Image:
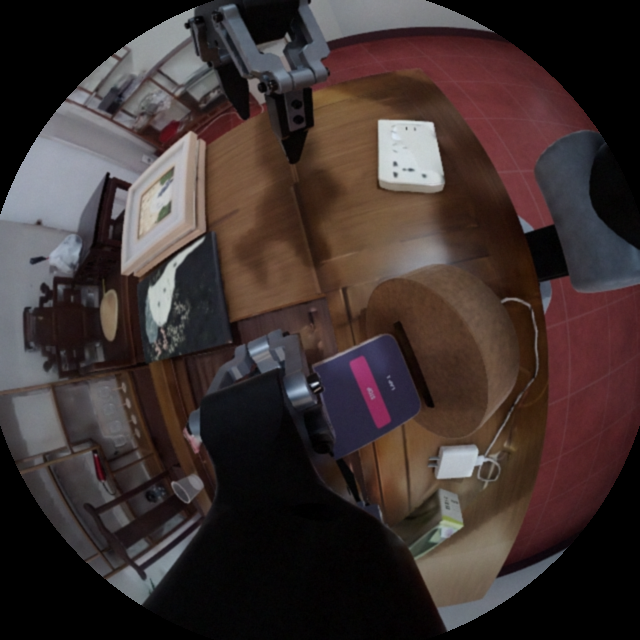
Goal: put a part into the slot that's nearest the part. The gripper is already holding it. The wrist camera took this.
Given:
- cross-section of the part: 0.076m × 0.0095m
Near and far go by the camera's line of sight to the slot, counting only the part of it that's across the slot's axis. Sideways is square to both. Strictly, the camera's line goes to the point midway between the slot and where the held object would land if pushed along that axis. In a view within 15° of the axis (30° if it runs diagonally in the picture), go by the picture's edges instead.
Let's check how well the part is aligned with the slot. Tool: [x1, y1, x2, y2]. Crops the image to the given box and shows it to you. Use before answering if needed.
[320, 300, 480, 460]
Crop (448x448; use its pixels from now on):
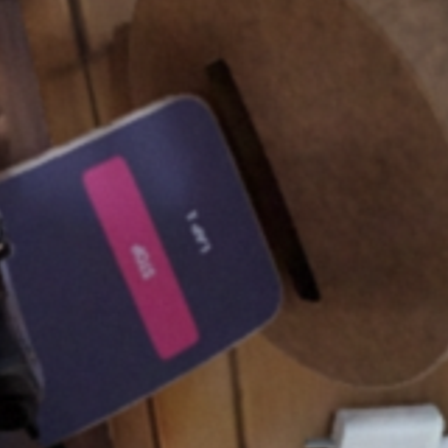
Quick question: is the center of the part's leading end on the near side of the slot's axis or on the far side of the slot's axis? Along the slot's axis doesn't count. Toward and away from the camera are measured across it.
far side
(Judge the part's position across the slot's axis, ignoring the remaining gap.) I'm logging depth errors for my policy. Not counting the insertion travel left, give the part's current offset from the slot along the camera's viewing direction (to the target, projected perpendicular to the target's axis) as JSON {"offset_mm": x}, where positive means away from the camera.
{"offset_mm": 8.5}
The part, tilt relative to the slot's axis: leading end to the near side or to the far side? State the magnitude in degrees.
near side, 3°
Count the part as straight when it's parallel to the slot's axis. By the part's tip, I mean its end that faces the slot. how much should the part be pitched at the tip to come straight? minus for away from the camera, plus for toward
-3°
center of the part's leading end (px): (246, 198)
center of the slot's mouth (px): (266, 185)
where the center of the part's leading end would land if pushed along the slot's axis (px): (253, 193)
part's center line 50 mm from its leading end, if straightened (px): (104, 281)
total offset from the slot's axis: 8.5 mm
